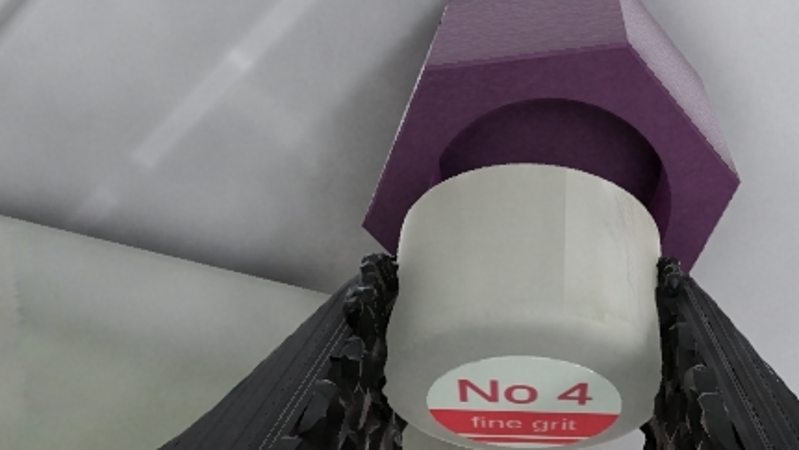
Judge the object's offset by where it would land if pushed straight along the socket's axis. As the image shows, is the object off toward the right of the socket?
No
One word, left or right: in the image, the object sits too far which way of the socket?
left
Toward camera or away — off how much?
2.8 mm toward the camera.
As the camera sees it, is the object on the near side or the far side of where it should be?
the near side
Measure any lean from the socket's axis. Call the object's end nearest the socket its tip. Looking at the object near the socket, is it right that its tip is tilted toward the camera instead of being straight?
Yes
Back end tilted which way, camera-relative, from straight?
Away from the camera.
